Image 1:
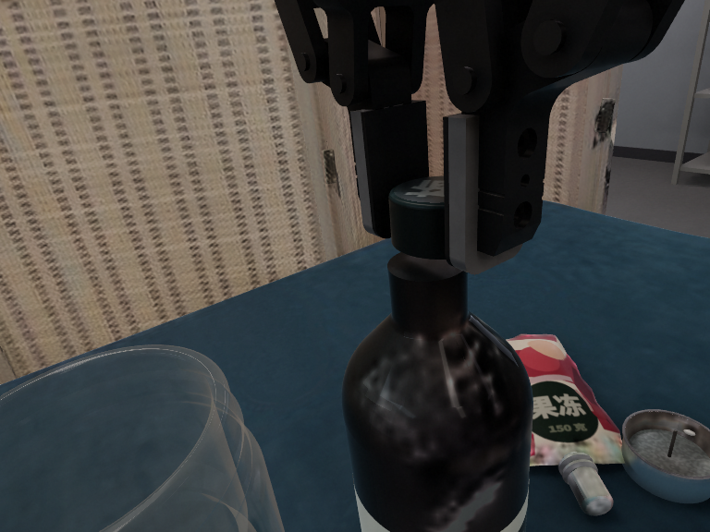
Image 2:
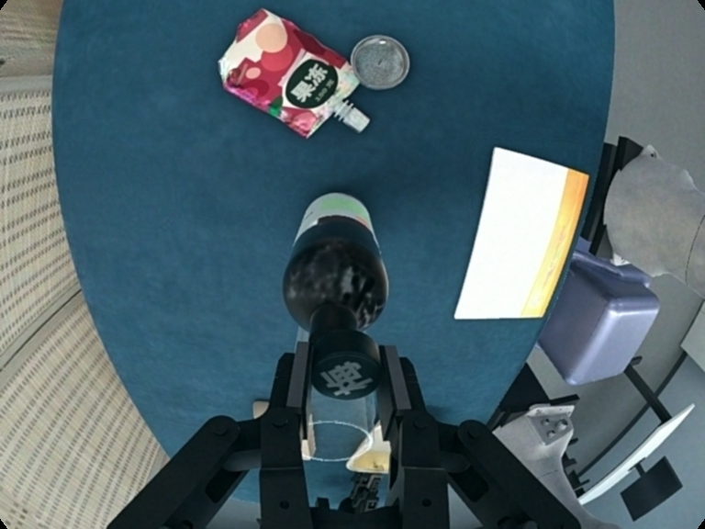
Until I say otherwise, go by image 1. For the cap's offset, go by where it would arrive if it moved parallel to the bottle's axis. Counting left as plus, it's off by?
-5.1 mm
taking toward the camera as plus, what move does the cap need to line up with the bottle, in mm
-2.4 mm
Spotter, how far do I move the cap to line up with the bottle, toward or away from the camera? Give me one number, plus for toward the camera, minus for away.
-2.4 mm
